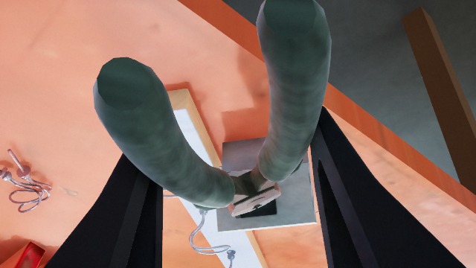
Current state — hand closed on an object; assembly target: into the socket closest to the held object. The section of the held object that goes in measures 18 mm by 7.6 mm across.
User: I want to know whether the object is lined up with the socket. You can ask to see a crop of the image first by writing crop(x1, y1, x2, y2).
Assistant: crop(190, 160, 290, 260)
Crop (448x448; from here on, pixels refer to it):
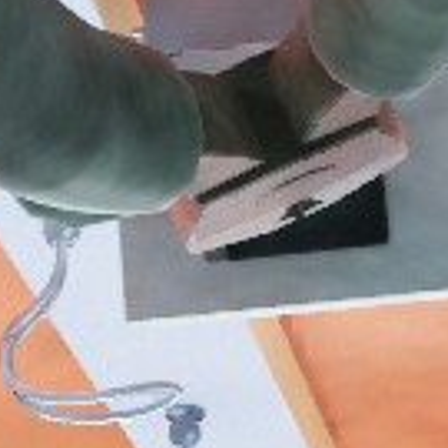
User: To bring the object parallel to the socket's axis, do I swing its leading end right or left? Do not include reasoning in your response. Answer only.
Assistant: Right
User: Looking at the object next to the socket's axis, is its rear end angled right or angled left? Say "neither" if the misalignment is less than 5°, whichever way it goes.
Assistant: Right
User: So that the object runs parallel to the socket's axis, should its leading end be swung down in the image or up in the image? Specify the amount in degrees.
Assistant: Up, 4°
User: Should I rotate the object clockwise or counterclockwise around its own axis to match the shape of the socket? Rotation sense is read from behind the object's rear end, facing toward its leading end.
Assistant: Clockwise
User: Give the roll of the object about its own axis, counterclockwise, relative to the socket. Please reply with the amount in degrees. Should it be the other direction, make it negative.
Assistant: 19
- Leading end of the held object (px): x=292, y=200
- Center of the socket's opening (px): x=291, y=202
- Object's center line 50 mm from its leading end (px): x=270, y=122
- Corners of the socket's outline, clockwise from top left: x=194, y=162, x=379, y=141, x=390, y=244, x=203, y=263
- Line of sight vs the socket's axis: 10°
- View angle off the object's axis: 9°
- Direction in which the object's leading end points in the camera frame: [0.08, 0.30, 0.95]
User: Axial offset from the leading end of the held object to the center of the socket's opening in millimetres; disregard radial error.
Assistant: Hard to tell from nearly end-on: about 0 to 18 mm. A look from the side would settle it.
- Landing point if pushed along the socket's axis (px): x=294, y=201
